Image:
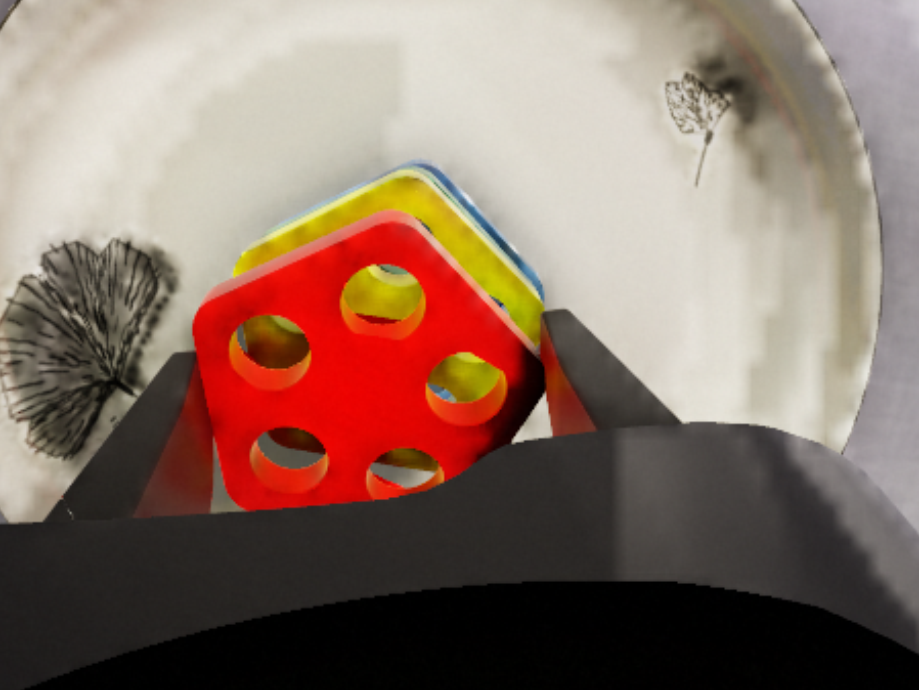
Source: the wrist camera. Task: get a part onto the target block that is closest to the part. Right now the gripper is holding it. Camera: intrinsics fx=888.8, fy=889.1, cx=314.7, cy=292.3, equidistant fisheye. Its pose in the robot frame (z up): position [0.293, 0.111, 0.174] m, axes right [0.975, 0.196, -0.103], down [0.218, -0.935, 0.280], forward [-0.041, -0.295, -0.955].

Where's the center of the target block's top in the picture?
(383, 339)
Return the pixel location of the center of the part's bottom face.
(363, 379)
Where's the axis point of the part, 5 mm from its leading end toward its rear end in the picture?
(362, 393)
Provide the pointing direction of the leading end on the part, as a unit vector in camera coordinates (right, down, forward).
[0.06, -0.34, 0.94]
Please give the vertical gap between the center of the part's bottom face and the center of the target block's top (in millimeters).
11.9
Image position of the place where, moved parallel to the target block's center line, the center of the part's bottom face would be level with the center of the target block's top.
(366, 353)
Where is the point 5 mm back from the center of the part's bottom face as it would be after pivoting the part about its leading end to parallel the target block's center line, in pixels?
(361, 391)
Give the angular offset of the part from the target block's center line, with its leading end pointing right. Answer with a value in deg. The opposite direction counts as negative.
-3
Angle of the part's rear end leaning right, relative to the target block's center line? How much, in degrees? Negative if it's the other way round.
3
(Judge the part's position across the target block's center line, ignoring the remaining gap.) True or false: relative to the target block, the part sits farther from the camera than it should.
True
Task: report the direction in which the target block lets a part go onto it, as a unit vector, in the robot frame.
[0.00, 0.00, -1.00]
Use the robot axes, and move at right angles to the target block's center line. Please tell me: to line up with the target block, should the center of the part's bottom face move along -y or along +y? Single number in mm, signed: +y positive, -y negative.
3.0
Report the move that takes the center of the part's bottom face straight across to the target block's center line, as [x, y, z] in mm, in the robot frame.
[2.3, 3.0, 0.0]
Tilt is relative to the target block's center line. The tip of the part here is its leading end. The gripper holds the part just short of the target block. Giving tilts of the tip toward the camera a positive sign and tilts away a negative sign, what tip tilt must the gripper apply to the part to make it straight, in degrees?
-3°
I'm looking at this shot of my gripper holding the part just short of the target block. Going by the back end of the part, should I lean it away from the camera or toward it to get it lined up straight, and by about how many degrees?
Toward the camera, 3°
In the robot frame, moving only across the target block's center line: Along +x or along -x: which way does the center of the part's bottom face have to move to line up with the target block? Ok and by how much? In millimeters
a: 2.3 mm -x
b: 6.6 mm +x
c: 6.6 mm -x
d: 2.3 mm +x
d
